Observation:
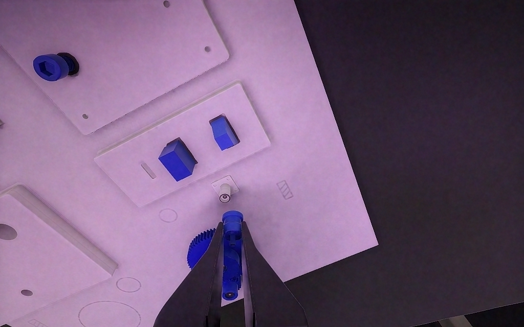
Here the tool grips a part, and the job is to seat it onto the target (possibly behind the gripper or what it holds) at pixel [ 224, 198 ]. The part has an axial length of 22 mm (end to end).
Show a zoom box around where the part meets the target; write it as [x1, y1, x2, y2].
[190, 180, 290, 280]
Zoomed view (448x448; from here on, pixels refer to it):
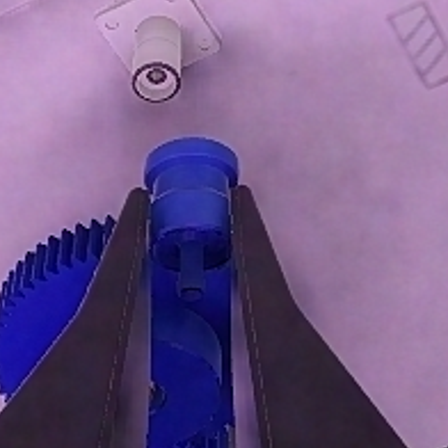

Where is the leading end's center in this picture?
(191, 163)

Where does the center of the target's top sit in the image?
(156, 84)

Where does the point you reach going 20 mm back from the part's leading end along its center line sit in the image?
(191, 280)

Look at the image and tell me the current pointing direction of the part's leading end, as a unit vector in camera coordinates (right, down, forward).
[-0.08, -0.70, 0.71]

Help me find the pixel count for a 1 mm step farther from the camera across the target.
4.7

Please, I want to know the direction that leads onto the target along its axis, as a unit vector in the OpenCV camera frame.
[-0.10, -0.48, 0.87]

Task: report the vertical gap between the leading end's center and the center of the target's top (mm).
21 mm

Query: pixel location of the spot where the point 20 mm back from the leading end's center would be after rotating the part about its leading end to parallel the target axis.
(191, 257)

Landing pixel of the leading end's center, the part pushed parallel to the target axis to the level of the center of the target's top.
(191, 81)

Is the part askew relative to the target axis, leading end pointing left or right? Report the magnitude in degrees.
0°

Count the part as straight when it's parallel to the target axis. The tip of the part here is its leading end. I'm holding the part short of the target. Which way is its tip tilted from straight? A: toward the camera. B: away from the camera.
A

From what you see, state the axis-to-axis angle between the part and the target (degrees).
15°
